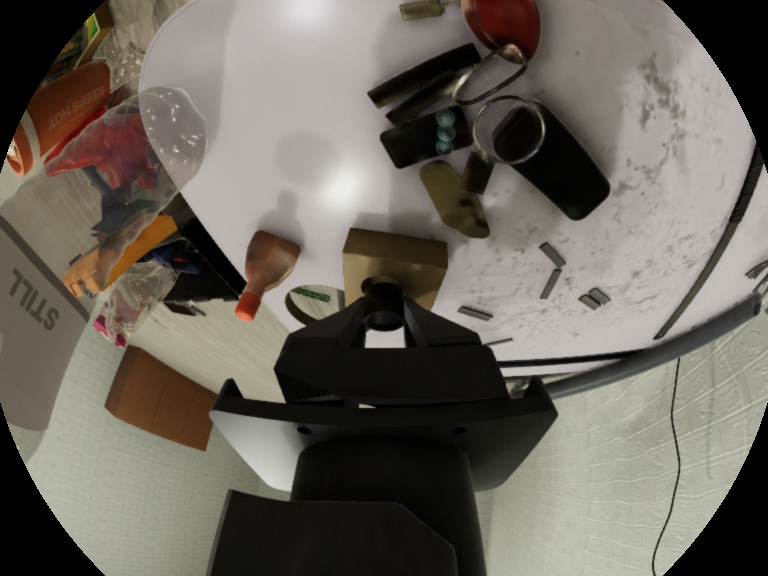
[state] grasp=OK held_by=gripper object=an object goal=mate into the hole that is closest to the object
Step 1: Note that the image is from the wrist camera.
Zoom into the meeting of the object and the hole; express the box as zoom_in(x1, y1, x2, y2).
zoom_in(350, 240, 450, 340)
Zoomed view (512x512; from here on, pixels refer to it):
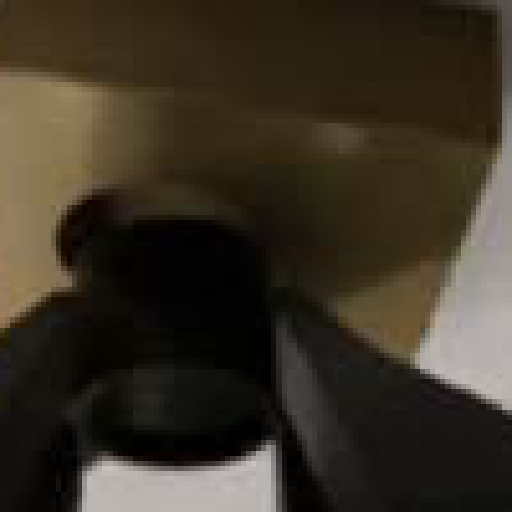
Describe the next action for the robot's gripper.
Swing the object's back end 8° left, pivoting on its leading end. Move the object 2 mm left. Then push it straight in.
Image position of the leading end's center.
(176,277)
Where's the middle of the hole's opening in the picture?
(165,255)
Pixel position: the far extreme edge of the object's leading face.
(166,333)
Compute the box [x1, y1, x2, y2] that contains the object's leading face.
[73, 214, 278, 332]
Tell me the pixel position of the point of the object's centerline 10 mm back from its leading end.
(176,350)
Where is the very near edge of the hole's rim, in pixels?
(175,185)
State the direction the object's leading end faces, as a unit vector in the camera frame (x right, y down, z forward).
[0.00, -0.81, 0.59]
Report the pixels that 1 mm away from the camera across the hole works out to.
5.1
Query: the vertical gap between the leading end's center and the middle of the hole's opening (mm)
3
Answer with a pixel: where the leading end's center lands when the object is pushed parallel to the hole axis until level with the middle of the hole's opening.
(178,260)
